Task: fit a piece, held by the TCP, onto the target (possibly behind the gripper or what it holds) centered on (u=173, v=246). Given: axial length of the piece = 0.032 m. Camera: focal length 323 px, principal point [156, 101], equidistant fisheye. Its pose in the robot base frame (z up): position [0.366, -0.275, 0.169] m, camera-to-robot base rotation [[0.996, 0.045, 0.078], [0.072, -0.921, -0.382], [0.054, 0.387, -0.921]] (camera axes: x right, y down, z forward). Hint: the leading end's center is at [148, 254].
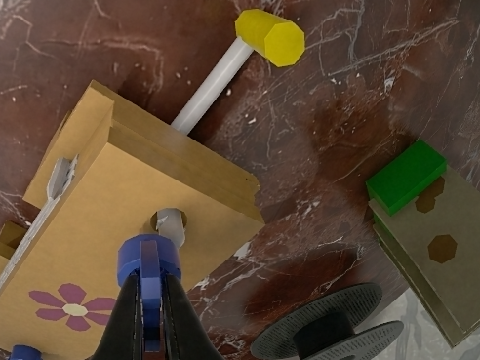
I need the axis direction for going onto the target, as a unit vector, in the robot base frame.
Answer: [0.00, 0.00, -1.00]

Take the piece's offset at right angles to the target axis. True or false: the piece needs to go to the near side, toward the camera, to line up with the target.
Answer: True

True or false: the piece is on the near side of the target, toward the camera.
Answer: False

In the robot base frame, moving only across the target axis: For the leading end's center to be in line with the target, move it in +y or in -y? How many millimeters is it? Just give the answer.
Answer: 3.5 mm +y

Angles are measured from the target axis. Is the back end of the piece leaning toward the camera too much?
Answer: Yes

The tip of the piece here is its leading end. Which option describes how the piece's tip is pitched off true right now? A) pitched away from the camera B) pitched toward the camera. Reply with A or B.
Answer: A

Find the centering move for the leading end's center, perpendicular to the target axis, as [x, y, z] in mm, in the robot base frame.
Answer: [8.7, 3.5, 0.0]

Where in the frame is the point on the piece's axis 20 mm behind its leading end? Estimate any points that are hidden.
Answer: [150, 297]

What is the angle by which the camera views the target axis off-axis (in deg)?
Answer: 49

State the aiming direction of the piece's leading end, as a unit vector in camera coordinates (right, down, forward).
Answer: [-0.05, -0.30, 0.95]

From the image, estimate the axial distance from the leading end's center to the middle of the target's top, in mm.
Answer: 1.1

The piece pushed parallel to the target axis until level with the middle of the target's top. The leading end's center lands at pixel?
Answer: [148, 252]

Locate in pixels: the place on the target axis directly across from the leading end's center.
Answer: [173, 248]

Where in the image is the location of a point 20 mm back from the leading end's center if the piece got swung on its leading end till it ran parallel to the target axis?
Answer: [150, 300]
